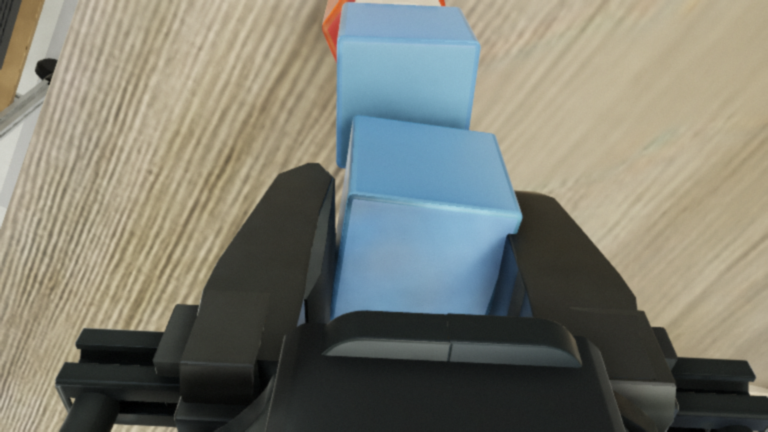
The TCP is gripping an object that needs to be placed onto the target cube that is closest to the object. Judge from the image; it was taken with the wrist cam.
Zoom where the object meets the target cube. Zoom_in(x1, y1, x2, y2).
zoom_in(240, 0, 630, 390)
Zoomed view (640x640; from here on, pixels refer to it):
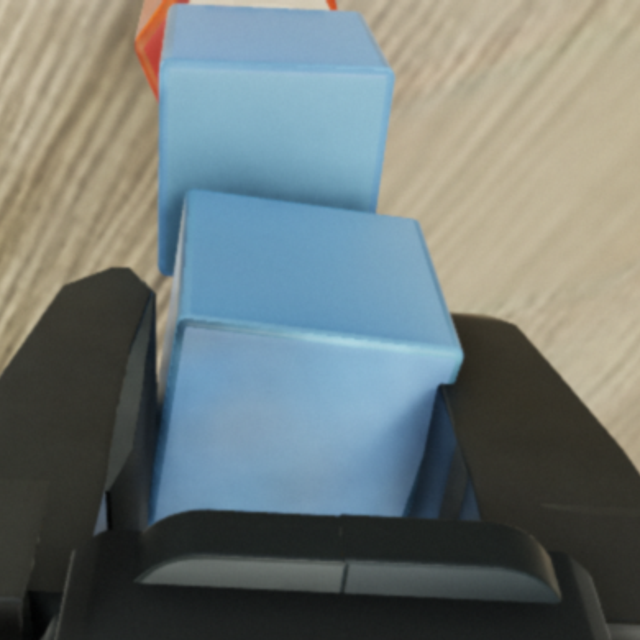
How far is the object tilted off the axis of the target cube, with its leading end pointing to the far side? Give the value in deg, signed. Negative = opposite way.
-3.5
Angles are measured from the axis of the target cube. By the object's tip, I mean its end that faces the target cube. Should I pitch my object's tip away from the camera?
Yes.
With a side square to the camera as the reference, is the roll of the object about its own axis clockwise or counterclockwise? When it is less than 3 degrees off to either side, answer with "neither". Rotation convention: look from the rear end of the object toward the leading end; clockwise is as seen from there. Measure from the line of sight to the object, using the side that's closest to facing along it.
clockwise
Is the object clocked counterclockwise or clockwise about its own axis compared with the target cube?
clockwise
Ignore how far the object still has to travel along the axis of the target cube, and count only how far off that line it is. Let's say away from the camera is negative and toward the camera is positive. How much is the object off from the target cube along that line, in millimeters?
-15.8 mm
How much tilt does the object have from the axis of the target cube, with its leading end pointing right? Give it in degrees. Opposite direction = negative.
1.3
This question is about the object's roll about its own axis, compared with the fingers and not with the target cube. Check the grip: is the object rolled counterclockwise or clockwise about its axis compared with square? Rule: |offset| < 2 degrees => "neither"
clockwise
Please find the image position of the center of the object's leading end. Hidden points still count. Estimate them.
(283, 302)
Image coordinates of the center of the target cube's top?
(270, 180)
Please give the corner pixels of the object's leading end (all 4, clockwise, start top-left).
(186, 183), (424, 217), (367, 404), (158, 379)
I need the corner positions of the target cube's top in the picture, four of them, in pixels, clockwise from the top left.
(157, 58), (398, 68), (369, 286), (156, 279)
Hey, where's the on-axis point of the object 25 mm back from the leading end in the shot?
(294, 424)
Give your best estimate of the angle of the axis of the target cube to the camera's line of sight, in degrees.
22.4 degrees
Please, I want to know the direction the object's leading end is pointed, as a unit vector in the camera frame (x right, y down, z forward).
[-0.01, -0.59, 0.81]
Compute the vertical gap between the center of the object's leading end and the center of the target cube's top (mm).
3.7 mm
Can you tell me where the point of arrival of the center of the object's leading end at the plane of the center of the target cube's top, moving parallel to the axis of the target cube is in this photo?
(282, 289)
